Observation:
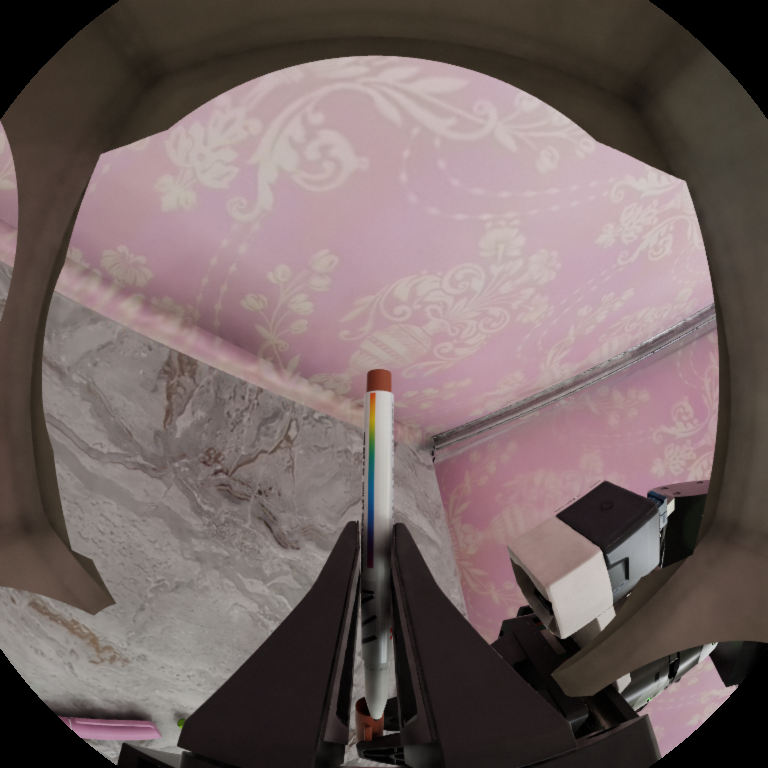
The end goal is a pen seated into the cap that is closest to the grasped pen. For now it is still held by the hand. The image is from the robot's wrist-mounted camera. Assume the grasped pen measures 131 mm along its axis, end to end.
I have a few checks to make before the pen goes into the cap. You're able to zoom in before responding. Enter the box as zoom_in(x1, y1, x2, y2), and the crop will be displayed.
zoom_in(310, 648, 430, 768)
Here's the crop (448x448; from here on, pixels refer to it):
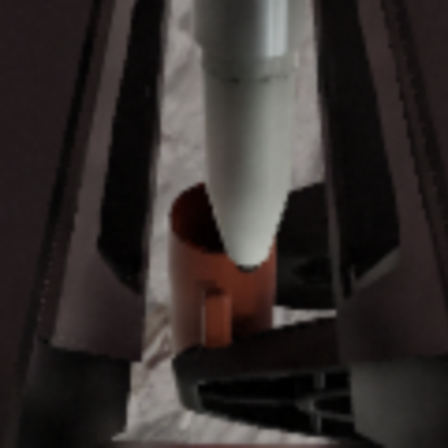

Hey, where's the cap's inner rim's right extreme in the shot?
[267, 216]

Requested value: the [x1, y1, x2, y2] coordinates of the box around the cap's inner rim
[175, 184, 266, 249]

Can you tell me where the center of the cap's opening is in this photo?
[221, 216]

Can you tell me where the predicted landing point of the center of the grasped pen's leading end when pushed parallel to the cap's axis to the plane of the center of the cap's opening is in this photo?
[247, 283]

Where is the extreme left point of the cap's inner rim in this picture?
[174, 215]

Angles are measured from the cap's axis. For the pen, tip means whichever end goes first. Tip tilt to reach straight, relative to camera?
19.7° away from the camera.

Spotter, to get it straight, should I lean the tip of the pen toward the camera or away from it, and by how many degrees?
Away from the camera, 19.7°

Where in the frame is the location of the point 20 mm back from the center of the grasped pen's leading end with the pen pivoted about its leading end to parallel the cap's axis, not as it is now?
[249, 177]

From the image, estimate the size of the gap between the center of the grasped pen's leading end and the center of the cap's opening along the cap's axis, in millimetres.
2.9

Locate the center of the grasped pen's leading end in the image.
[247, 271]

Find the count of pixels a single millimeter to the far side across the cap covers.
7.0

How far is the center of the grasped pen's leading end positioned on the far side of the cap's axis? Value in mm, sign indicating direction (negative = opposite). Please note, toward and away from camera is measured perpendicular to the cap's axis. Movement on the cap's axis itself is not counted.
-9.2

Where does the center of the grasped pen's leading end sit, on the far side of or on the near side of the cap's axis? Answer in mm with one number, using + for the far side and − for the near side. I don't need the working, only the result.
-9.2

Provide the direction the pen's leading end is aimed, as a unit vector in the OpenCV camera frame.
[-0.01, 0.95, -0.31]

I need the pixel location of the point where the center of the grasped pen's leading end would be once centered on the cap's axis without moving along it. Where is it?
[221, 203]
